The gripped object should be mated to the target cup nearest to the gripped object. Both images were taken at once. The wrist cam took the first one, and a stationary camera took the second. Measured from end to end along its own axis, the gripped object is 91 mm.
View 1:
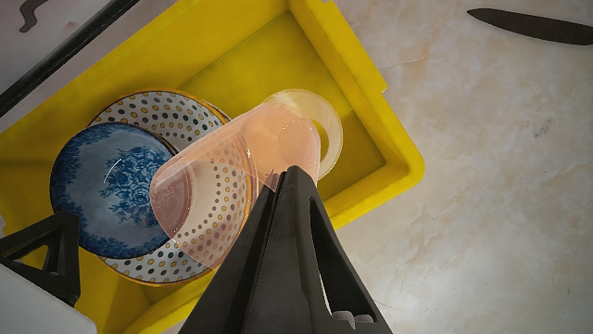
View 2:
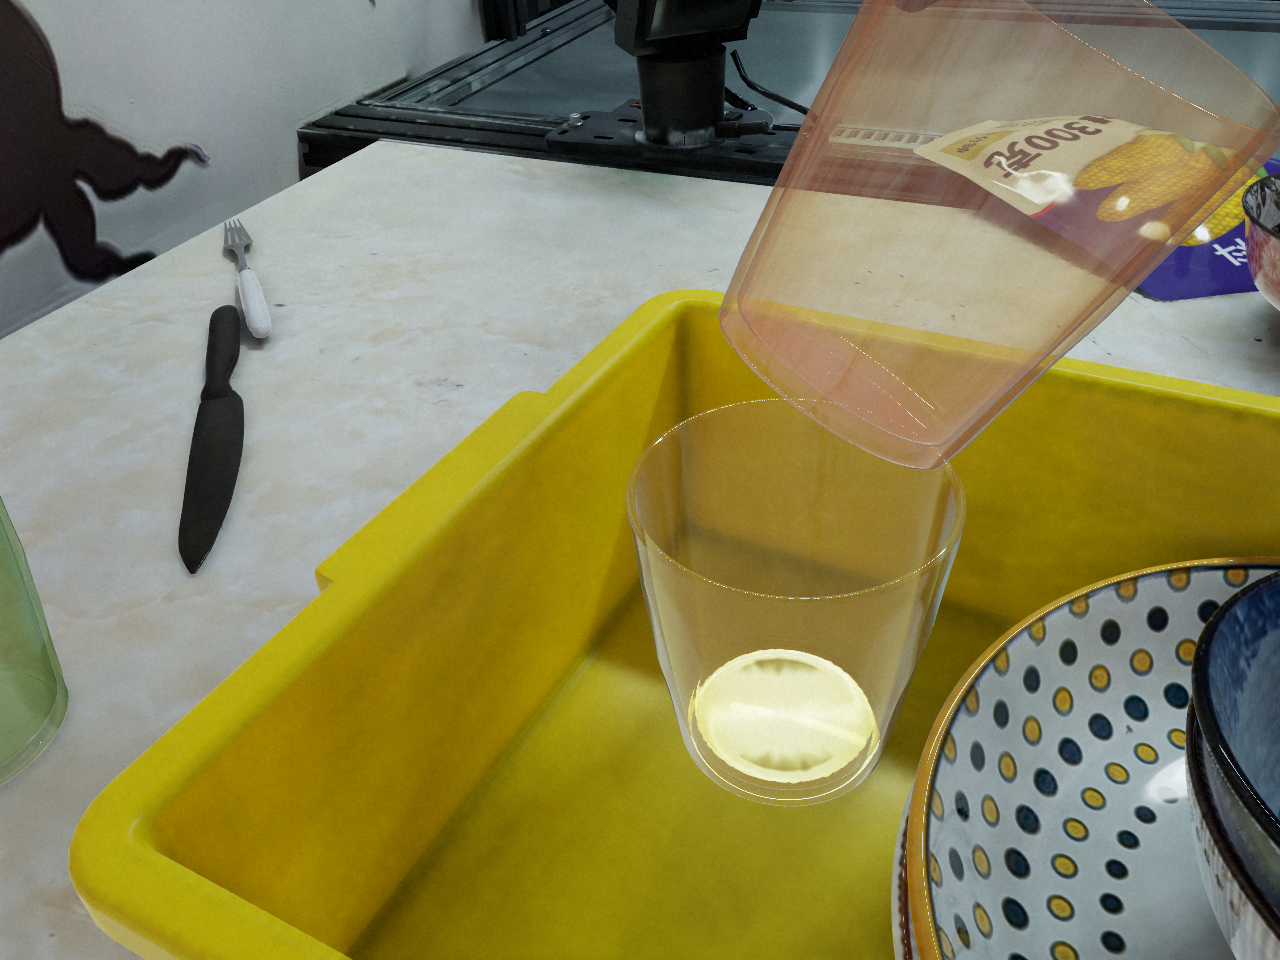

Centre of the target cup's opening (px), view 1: [293, 137]
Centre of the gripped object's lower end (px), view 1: [280, 141]
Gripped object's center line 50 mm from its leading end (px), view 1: [255, 180]
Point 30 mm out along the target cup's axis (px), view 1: [288, 134]
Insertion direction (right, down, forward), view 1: [0.12, -0.02, 0.99]
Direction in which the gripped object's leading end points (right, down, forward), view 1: [0.26, -0.55, 0.79]
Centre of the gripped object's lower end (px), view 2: [828, 387]
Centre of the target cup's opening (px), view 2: [792, 486]
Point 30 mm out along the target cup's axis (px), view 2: [796, 384]
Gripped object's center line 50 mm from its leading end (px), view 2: [965, 198]
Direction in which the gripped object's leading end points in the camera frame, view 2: [-0.50, 0.76, 0.42]
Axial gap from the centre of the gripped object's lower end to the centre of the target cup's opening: 30.2 mm
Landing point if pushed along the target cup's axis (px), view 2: [821, 491]
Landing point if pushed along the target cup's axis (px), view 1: [286, 143]

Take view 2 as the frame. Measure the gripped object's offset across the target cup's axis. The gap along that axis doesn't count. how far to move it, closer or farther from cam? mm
farther, 1.4 mm

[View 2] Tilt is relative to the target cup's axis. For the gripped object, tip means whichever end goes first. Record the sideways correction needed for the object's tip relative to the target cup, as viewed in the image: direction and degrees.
Right, 31°

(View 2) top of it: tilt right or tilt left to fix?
left

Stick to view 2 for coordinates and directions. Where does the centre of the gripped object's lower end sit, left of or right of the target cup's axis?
Right

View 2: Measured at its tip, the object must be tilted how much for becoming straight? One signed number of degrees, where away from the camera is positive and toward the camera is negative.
+14°

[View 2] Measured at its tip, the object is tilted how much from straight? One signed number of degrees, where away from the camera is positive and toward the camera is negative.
-14°

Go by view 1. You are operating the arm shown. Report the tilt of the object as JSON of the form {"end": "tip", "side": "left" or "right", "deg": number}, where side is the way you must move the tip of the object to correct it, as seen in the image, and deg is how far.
{"end": "tip", "side": "left", "deg": 9}

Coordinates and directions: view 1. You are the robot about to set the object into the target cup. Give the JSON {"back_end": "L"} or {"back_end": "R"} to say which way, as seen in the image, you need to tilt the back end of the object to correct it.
{"back_end": "R"}
